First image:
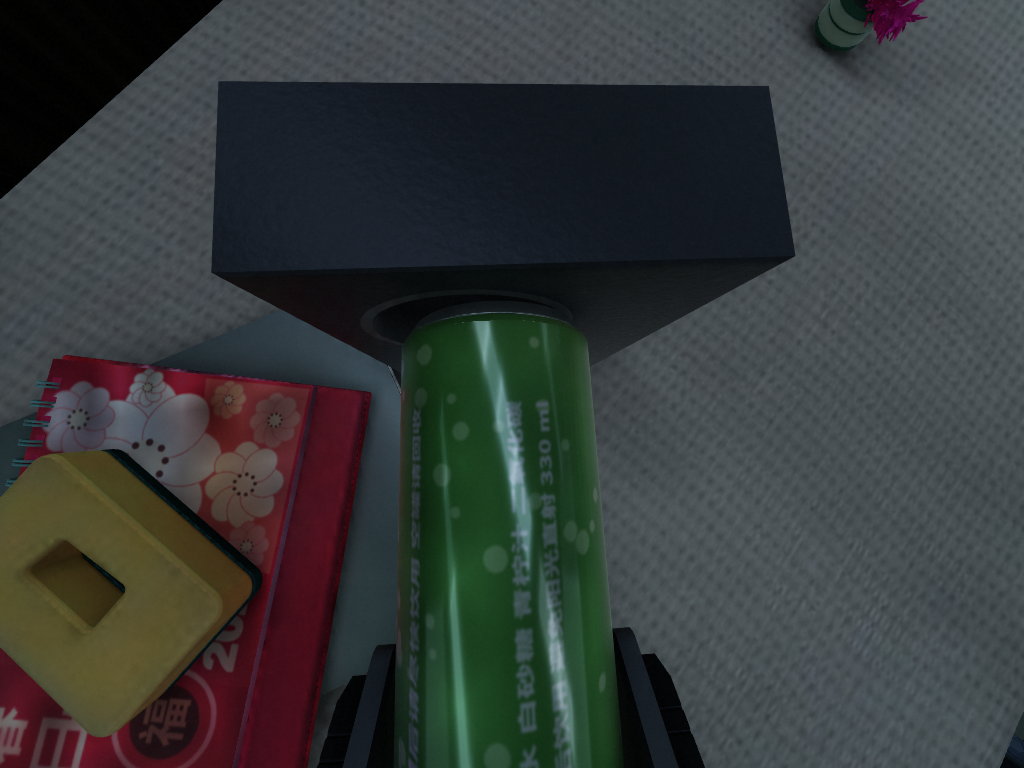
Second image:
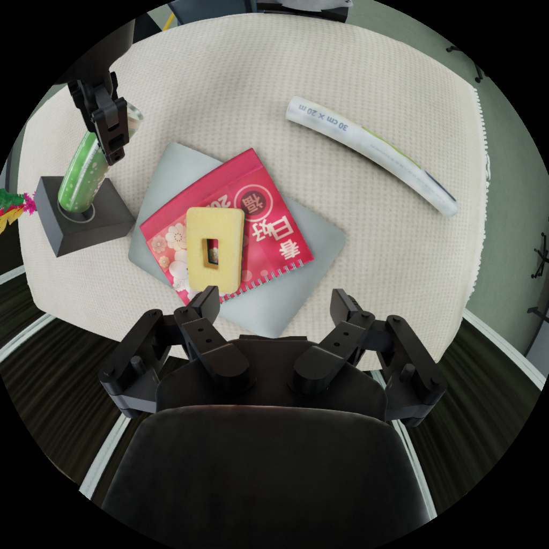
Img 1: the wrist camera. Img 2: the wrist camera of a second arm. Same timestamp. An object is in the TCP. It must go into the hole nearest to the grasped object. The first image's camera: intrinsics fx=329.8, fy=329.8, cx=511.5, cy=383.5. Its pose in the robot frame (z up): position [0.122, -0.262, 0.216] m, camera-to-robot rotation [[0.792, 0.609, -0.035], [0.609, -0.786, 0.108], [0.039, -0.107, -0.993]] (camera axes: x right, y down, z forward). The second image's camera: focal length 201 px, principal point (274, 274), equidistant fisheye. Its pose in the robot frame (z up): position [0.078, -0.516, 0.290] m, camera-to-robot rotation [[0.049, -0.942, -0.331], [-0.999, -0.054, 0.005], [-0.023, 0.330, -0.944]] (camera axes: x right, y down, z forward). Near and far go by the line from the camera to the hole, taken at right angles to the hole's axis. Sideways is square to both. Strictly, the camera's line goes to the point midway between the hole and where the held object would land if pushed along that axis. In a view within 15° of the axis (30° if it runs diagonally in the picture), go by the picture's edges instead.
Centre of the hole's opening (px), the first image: (470, 329)
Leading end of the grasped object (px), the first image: (495, 331)
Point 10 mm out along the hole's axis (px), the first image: (472, 359)
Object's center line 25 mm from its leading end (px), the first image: (498, 410)
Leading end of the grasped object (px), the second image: (73, 201)
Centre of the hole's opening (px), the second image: (76, 206)
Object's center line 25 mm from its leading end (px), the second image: (79, 187)
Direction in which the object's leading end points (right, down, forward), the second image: [-0.79, 0.53, 0.29]
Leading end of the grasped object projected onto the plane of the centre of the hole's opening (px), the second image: (72, 202)
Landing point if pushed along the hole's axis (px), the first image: (495, 324)
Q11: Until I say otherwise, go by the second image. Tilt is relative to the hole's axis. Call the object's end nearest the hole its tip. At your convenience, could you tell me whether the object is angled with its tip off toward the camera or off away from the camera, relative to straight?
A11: Away
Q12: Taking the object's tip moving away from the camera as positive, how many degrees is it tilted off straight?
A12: 4°
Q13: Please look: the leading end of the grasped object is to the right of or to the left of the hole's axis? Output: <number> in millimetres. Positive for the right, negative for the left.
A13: -7.8
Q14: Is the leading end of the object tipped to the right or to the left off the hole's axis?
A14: Right
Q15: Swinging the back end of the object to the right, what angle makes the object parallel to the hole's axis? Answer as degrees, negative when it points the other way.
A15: 2
